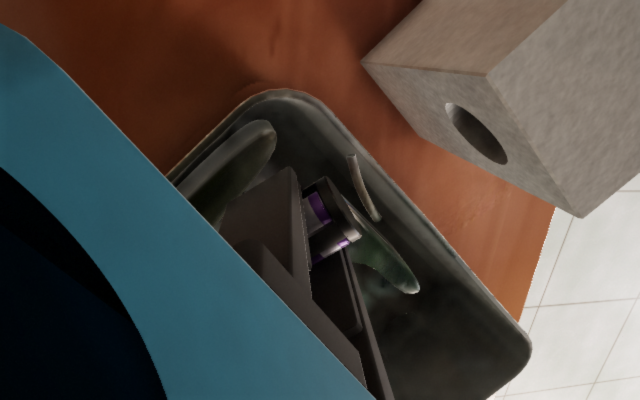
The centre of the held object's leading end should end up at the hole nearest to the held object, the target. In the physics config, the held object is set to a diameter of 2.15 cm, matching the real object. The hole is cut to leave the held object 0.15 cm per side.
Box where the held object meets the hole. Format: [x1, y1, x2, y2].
[330, 0, 640, 310]
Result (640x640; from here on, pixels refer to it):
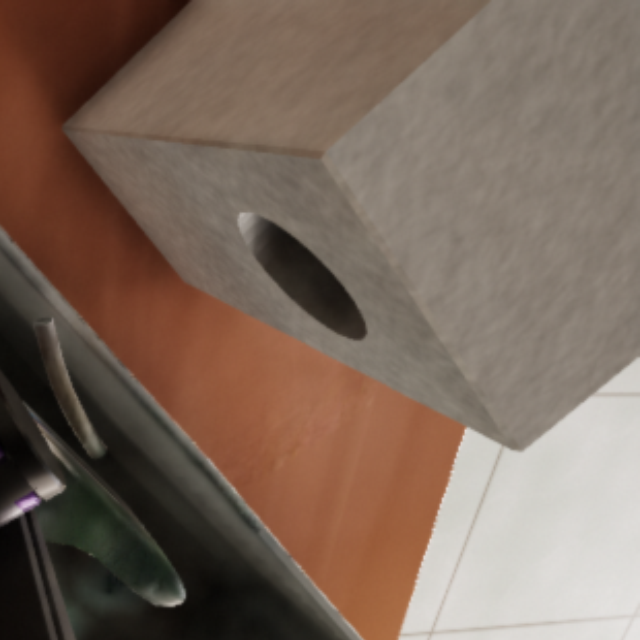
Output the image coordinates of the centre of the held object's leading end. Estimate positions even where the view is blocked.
[29, 424]
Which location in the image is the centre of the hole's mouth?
[299, 277]
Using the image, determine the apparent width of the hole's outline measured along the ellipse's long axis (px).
175 px
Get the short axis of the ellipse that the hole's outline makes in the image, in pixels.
47 px
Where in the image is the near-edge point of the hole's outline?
[322, 262]
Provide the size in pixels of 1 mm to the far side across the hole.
2.0
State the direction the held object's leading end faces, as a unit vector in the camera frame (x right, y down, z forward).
[0.85, -0.51, -0.15]
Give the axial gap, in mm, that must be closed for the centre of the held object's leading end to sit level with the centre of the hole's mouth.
42 mm
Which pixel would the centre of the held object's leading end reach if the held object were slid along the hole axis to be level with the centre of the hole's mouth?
[252, 221]
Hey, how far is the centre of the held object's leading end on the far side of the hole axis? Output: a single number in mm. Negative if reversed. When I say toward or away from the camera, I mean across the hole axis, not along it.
-3
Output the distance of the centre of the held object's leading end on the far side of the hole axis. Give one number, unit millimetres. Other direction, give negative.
-3
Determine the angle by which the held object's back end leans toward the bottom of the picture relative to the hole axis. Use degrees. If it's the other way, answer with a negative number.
-11
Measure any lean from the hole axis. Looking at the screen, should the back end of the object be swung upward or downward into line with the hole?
downward
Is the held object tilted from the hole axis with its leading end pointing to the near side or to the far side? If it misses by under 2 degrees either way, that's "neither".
neither
